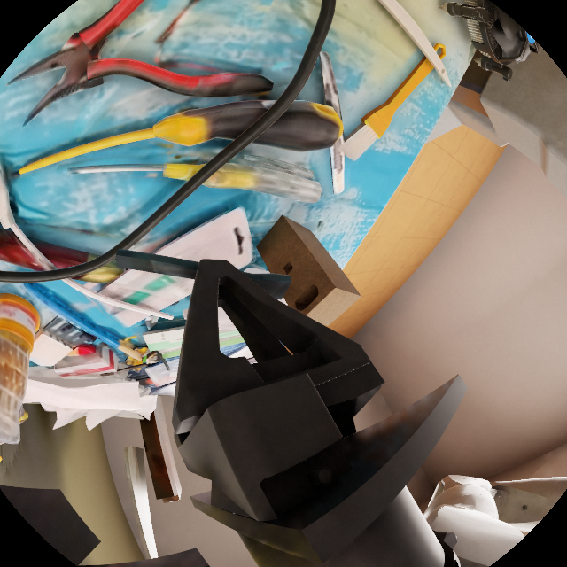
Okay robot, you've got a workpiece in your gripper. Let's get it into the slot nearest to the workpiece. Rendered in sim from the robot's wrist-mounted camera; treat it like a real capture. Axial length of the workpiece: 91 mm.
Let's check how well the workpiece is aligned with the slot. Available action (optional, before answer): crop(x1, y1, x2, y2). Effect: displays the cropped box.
crop(250, 260, 350, 360)
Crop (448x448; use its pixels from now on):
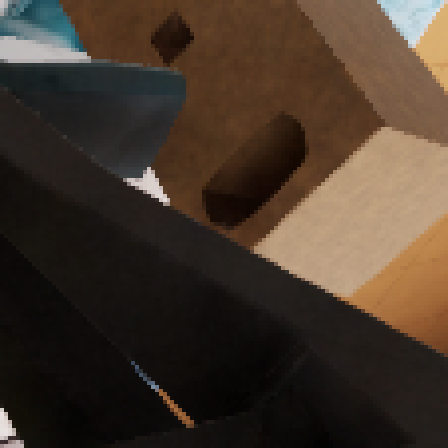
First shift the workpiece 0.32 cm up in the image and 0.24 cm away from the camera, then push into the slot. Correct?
No. That move goes the wrong way. Swing the workpiece's rear end 3.8° up in the image and 18.8° toward the camera, pivoting on its leading end. Shift the workpiece 0.32 cm down in the image and 0.24 cm away from the camera. Then slide it straight in.
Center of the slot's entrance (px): [254, 173]
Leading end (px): [159, 127]
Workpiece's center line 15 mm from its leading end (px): [51, 109]
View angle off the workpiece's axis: 61.5°
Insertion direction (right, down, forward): [0.67, 0.17, 0.73]
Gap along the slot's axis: 2.45 cm
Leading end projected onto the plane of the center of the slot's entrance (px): [272, 154]
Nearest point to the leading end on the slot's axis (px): [140, 148]
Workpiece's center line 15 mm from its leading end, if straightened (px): [75, 106]
